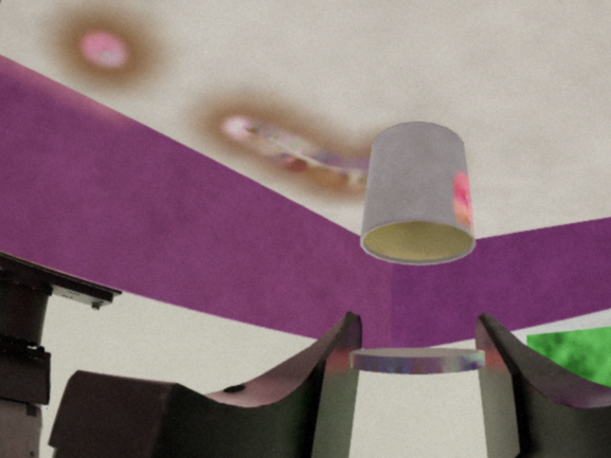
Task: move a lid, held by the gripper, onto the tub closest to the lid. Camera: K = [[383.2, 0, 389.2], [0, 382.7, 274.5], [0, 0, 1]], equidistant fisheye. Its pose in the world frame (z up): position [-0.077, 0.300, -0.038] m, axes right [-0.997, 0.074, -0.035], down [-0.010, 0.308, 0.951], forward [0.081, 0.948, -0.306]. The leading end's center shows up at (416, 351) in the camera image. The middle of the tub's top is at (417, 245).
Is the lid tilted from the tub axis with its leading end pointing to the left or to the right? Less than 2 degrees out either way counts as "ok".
ok
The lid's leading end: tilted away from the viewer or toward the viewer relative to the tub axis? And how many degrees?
Toward, 10 degrees
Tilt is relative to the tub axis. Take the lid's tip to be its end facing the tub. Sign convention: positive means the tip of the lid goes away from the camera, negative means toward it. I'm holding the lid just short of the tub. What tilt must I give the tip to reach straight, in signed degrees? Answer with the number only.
10
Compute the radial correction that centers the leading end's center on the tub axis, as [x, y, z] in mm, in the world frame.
[0.1, 0.0, 0.0]
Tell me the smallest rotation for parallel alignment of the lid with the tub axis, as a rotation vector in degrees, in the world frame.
[10, 1, 0]
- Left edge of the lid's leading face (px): (348, 351)
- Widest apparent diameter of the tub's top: 74 px
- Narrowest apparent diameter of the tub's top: 28 px
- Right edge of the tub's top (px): (455, 246)
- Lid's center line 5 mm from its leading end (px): (416, 365)
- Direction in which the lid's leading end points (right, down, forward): [0.00, -0.99, 0.13]
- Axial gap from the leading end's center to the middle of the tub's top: 40 mm
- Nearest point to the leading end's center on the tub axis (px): (416, 351)
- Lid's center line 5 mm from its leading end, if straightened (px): (416, 365)
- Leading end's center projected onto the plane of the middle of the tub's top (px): (418, 245)
